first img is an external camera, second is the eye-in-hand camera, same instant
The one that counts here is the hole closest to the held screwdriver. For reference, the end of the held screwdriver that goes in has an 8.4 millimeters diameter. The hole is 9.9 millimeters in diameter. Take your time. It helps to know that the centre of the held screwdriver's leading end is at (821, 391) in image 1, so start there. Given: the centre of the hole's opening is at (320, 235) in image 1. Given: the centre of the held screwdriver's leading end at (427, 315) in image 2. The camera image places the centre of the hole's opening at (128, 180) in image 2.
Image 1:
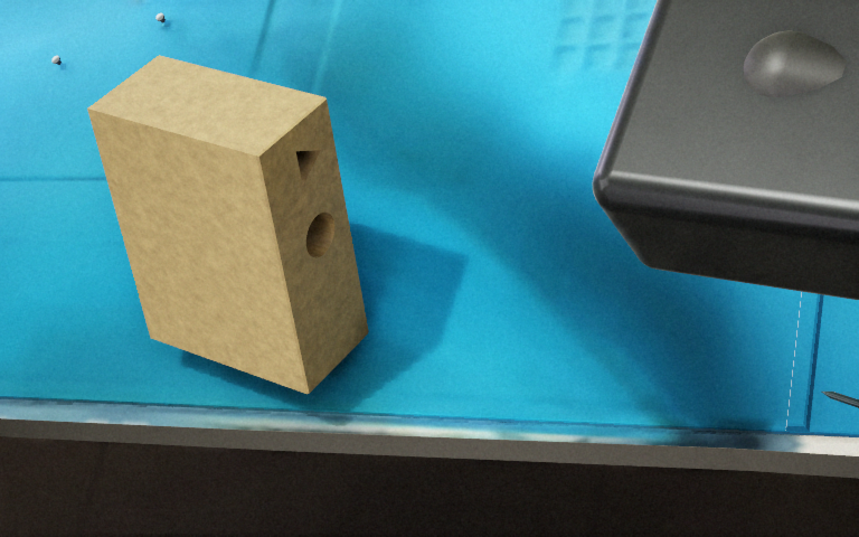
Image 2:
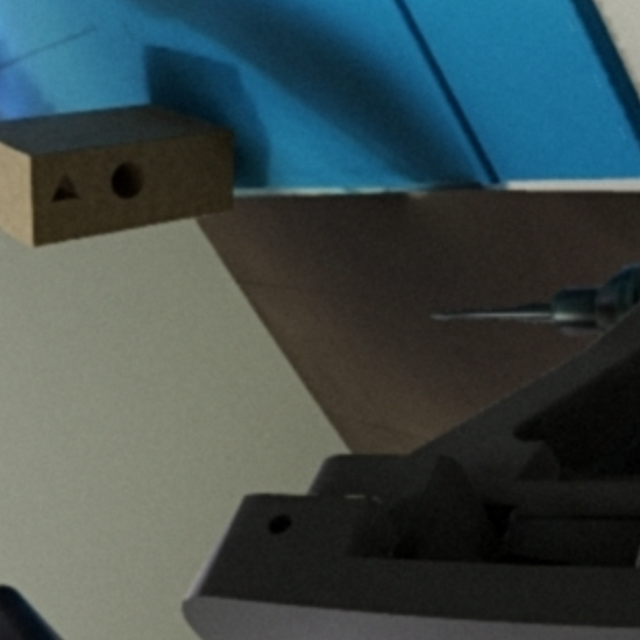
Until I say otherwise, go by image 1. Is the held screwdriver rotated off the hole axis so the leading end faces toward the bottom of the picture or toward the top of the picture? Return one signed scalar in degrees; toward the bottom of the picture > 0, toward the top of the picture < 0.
-1
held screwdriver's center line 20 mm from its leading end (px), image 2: (522, 312)

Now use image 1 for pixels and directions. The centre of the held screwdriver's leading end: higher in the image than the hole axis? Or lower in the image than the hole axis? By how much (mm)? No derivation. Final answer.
1 mm lower
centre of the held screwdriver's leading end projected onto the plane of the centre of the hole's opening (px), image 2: (125, 188)
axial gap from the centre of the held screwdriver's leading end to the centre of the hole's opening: 113 mm
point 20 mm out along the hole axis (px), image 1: (398, 258)
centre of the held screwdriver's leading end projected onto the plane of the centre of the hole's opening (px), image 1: (313, 237)

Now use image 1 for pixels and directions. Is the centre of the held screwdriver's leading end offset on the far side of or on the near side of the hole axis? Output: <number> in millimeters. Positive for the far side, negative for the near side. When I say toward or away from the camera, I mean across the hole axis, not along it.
-2

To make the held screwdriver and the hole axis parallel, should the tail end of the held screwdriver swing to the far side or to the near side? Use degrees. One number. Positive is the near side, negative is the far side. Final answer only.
21

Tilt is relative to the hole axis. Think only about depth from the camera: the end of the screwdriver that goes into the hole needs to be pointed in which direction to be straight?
Away from the camera
